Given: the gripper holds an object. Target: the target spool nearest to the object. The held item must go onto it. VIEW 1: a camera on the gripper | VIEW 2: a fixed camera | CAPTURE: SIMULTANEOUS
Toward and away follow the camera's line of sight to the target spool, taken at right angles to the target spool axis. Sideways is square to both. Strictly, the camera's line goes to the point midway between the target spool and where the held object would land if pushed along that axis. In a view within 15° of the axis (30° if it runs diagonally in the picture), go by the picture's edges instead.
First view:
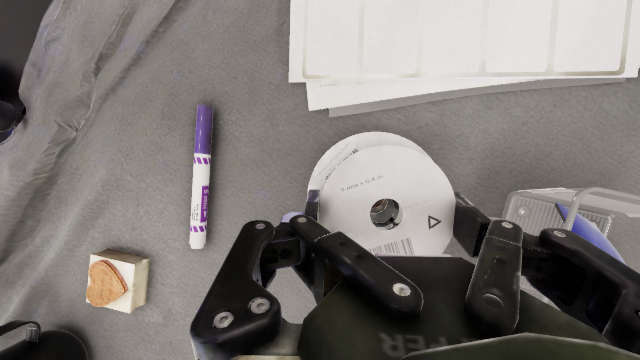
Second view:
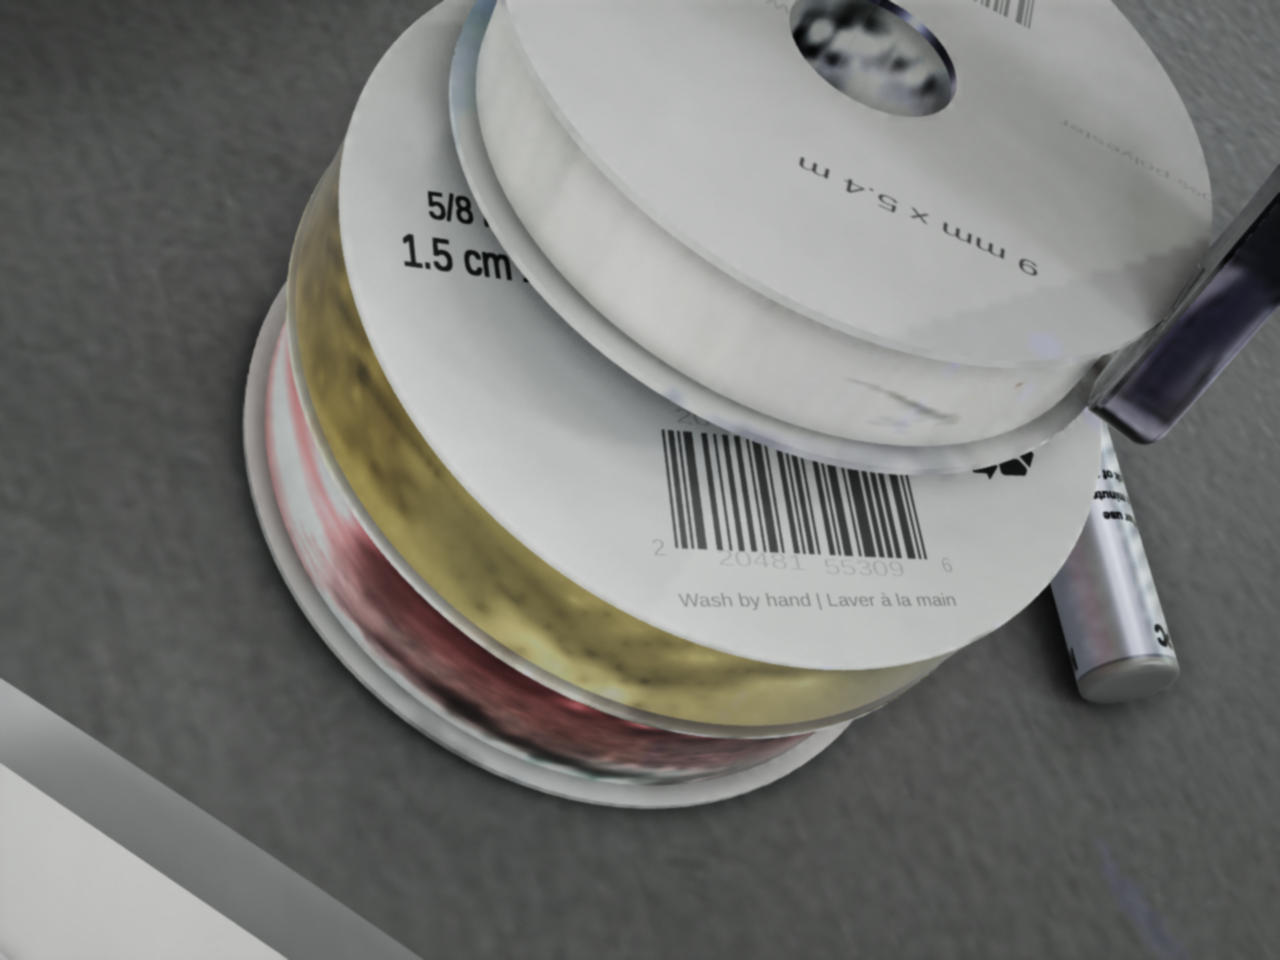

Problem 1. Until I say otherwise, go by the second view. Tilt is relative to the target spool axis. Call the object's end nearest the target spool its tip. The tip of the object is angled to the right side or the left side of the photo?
It is angled to the right side.

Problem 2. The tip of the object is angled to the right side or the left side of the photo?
It is angled to the right side.

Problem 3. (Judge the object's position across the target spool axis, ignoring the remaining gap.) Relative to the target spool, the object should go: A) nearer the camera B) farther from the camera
A

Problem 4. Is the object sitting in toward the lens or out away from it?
out

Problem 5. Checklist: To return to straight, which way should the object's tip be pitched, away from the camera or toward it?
The tip should be pitched 3° away from the camera.

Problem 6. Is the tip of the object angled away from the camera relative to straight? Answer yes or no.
no

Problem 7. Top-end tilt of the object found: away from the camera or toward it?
The top end is tilted 3° away from the camera.

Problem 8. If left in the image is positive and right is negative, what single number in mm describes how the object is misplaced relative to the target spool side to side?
+3 mm

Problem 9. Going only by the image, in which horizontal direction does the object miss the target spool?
Leftward

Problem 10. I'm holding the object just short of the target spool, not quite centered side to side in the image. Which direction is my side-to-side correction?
Rightward.
